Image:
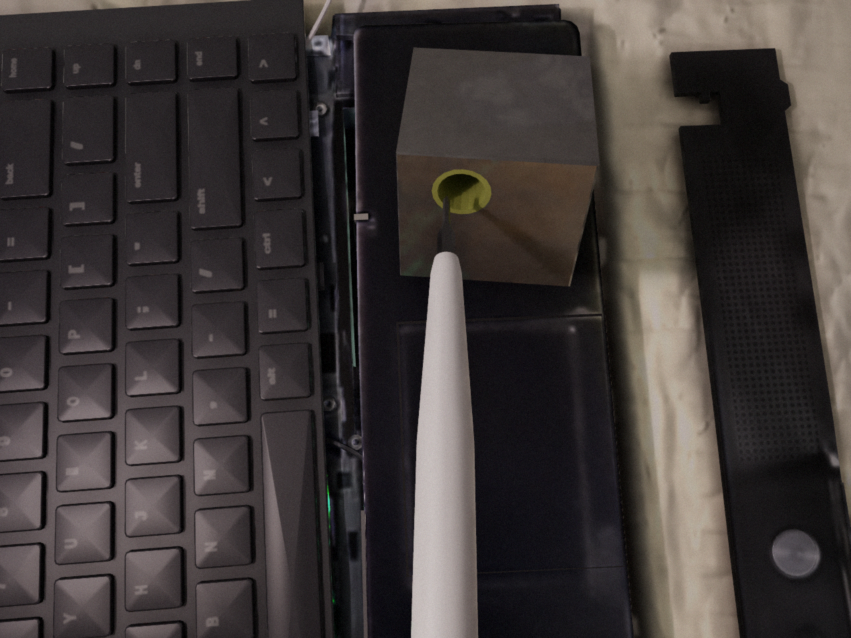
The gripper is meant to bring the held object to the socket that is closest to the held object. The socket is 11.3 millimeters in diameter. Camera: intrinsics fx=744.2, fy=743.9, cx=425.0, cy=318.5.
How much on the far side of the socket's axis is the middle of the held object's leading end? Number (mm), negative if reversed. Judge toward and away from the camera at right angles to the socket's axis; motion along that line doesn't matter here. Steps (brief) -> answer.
Leading end at (446, 195), socket at (461, 192)
Gap along the axis ≈ 2.8 mm
Pushed straight in, it lands at (447, 186)
Its miss has a component of 4.5 px towards the camera
Scale that way ≈ 3.25 px/mm
Offset = 4.5 / 3.25 = 1.4 mm
Final answer: -1.4

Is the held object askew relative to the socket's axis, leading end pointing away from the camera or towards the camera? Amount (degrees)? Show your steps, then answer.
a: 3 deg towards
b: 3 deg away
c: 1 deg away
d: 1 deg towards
Leading end at (446, 195)
50 mm back along its center line: (445, 383)
If it were straight, that would be at (428, 376)
The difference has a component of 6.5 px away from the camera
At about 2.92 px/mm, that's 6.5 / 2.92 = 2.2 mm
Its rear end leans asin(2.2 / 50) = 3° that way, so its leading end points towards the camera
Final answer: a

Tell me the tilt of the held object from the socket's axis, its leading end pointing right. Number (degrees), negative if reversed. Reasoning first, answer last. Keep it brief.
Leading end at (446, 195)
50 mm back along its center line: (445, 383)
If it were straight, that would be at (428, 376)
The difference has a component of 17.2 px right
At about 5.29 px/mm, that's 17.2 / 5.29 = 3.3 mm
Its rear end leans asin(3.3 / 50) = 4° that way, so its leading end points left
Final answer: -4

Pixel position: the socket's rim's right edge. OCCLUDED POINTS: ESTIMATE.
(485, 194)

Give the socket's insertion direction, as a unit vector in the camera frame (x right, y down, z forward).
[0.08, -0.78, 0.62]

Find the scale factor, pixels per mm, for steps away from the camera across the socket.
3.2
